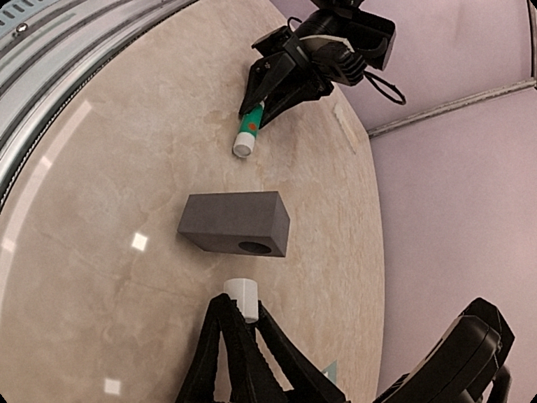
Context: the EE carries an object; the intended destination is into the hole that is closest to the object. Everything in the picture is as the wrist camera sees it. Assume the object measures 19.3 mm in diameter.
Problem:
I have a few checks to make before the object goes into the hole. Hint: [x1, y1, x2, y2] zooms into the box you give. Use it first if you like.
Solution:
[180, 210, 310, 340]
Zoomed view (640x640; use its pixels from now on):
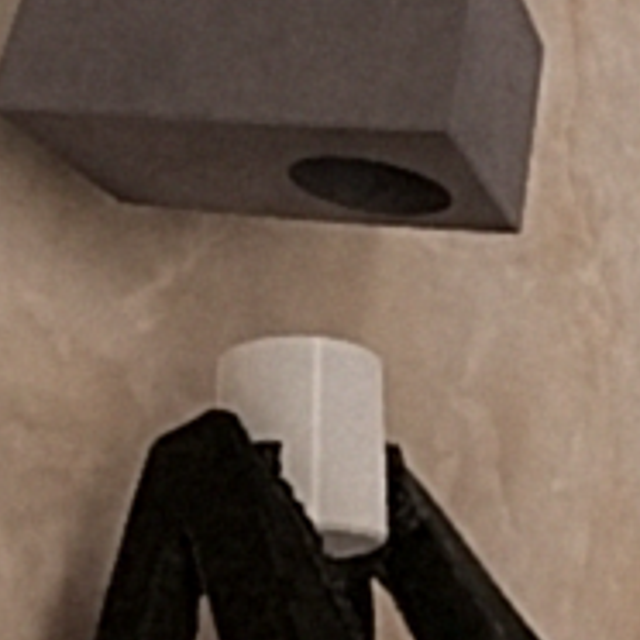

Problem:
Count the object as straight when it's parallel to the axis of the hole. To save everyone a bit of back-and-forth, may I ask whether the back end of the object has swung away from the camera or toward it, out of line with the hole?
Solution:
Toward

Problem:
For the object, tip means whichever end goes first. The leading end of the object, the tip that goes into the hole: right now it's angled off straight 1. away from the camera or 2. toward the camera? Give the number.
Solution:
1

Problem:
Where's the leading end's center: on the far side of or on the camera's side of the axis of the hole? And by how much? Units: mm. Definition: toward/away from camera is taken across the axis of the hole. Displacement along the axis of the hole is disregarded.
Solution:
2 mm to the far side

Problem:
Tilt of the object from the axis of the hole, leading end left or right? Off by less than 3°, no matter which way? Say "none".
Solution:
left

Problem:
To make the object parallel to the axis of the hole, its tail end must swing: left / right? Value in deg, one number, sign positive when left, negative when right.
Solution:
10.4
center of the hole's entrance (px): (369, 188)
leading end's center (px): (300, 367)
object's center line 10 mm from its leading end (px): (300, 445)
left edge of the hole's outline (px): (286, 171)
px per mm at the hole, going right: 8.0
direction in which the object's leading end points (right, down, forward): [-0.06, -0.75, 0.66]
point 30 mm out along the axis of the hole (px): (325, 424)
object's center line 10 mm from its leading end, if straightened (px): (284, 447)
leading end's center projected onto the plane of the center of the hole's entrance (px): (335, 185)
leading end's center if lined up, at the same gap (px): (335, 371)
